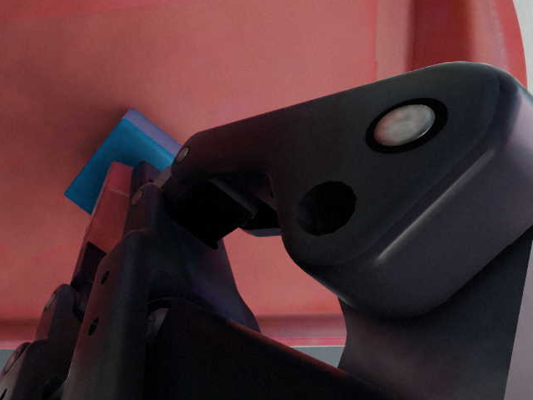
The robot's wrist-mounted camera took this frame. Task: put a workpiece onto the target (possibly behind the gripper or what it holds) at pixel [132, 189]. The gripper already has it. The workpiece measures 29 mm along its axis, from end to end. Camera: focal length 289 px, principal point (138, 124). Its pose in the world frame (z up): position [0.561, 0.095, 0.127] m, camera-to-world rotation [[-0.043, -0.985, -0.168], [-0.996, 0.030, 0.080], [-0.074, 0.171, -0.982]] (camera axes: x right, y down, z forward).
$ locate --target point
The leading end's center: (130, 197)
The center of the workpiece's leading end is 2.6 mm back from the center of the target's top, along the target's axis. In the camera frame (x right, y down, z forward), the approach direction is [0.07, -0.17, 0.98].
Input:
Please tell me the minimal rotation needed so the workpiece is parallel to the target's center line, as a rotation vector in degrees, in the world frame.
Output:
[-5, 1, 0]
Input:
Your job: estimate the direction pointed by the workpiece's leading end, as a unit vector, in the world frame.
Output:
[0.02, 0.08, -1.00]
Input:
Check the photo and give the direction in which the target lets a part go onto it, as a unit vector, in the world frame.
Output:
[0.00, 0.00, -1.00]
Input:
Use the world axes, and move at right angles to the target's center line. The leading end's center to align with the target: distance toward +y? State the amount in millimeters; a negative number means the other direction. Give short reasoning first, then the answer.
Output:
Move to the right ≈ -0.1 mm, along [-0.26, -0.96, 0.00]
Move away from the viewer ≈ -2.8 mm, along [-0.96, 0.26, 0.00]
y: -0.1 × -0.96 + -2.8 × 0.26 = -0.6 mm
Final answer: -0.6
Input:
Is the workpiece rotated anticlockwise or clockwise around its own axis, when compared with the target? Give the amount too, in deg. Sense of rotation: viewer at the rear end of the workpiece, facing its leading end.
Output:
Anticlockwise, 17°
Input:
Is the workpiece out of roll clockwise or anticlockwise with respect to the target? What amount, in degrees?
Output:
Anticlockwise, 17°
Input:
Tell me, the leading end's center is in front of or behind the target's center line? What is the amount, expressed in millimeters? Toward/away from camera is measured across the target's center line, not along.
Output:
Behind, 2.8 mm
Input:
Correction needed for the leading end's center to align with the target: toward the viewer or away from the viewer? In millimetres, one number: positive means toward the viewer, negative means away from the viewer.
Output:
2.8
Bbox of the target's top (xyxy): [62, 117, 206, 255]
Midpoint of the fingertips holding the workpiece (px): (132, 205)
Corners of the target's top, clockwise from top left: (122, 117), (206, 182), (141, 255), (62, 195)
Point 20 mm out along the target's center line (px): (128, 208)
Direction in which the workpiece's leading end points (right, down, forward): [-0.01, -0.19, 0.98]
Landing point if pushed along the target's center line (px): (131, 194)
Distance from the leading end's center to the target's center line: 2.8 mm
